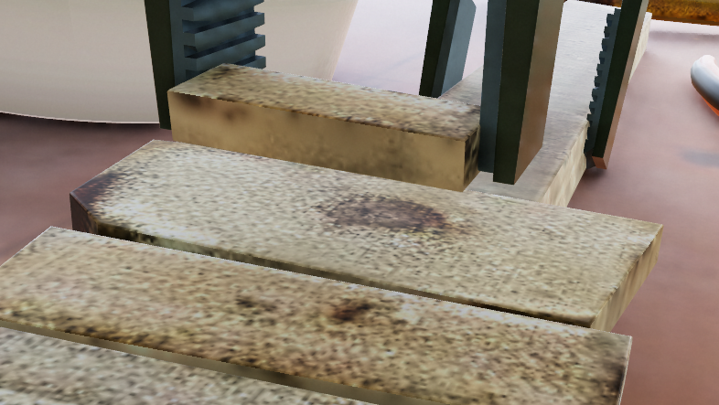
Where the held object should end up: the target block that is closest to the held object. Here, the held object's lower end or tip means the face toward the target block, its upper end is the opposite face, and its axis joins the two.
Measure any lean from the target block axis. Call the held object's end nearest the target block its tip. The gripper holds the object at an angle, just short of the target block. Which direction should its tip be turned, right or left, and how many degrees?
Left, 2.9 degrees
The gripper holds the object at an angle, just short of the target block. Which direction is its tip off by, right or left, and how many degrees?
Right, 2.9 degrees
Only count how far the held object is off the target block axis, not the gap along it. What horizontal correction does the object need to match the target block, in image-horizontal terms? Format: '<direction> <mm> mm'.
right 5.4 mm
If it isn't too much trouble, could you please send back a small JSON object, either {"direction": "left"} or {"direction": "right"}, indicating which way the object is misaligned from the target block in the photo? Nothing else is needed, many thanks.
{"direction": "left"}
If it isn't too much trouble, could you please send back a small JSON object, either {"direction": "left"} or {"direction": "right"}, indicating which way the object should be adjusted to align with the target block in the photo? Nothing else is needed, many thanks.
{"direction": "right"}
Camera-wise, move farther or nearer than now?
Farther
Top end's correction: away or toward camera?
away
